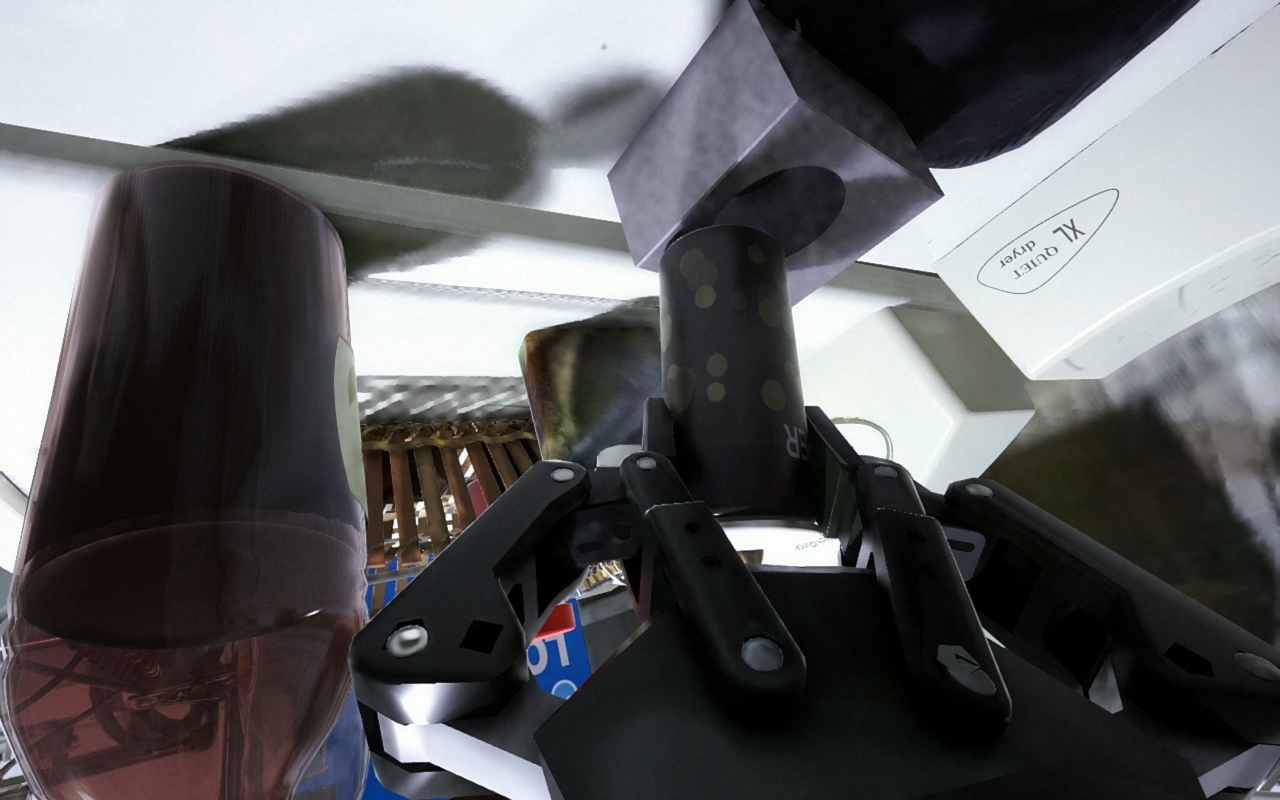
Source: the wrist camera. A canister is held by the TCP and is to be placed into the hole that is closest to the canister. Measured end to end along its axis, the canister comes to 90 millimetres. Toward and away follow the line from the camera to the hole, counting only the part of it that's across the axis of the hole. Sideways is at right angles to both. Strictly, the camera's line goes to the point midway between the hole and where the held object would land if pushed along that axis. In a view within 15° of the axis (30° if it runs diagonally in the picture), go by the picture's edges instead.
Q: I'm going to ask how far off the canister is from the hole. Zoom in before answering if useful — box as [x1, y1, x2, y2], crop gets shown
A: [280, 0, 960, 680]
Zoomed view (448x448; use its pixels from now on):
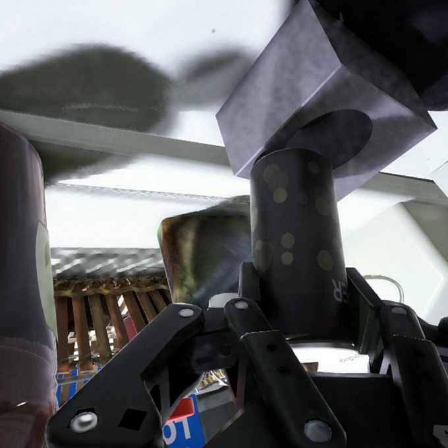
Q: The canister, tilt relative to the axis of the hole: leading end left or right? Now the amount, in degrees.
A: right, 12 deg
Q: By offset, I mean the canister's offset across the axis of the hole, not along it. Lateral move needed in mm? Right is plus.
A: 21.1 mm
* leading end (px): (289, 171)
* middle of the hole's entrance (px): (327, 146)
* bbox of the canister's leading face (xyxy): [250, 145, 330, 193]
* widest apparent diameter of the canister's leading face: 81 px
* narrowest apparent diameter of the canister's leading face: 46 px
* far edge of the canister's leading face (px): (299, 191)
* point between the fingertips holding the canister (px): (295, 280)
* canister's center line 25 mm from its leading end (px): (294, 216)
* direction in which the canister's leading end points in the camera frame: [-0.04, -0.93, 0.35]
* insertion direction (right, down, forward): [-0.25, -0.89, 0.38]
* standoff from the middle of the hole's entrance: 5.7 mm
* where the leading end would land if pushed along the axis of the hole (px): (286, 162)
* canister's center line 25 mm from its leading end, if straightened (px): (306, 214)
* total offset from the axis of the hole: 21.2 mm
